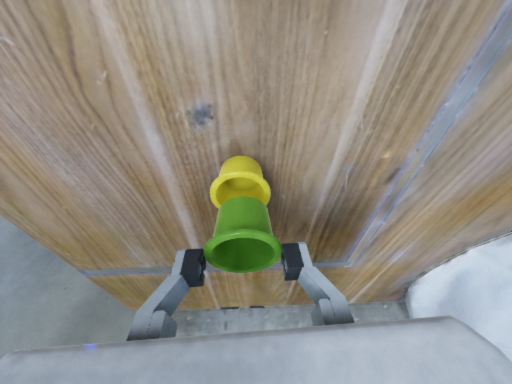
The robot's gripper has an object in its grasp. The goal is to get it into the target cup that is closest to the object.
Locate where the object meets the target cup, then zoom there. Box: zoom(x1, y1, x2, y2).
zoom(170, 150, 330, 310)
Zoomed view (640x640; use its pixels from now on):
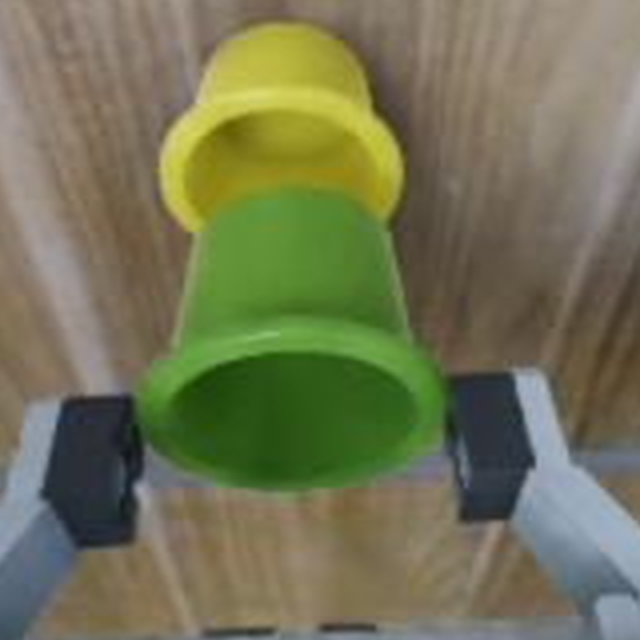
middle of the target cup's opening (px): (282, 187)
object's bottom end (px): (293, 255)
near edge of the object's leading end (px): (295, 183)
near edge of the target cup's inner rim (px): (283, 110)
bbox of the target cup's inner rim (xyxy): [183, 110, 380, 251]
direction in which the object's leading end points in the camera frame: [-0.05, -0.68, 0.73]
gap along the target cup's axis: 25.0 mm
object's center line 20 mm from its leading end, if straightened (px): (292, 340)
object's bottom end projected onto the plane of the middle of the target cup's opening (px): (294, 169)

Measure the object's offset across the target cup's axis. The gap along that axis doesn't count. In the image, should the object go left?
Yes

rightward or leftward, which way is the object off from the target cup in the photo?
rightward

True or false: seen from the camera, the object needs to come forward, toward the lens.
False

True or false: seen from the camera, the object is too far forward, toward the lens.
True

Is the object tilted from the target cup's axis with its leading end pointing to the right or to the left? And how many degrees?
0.8 degrees left
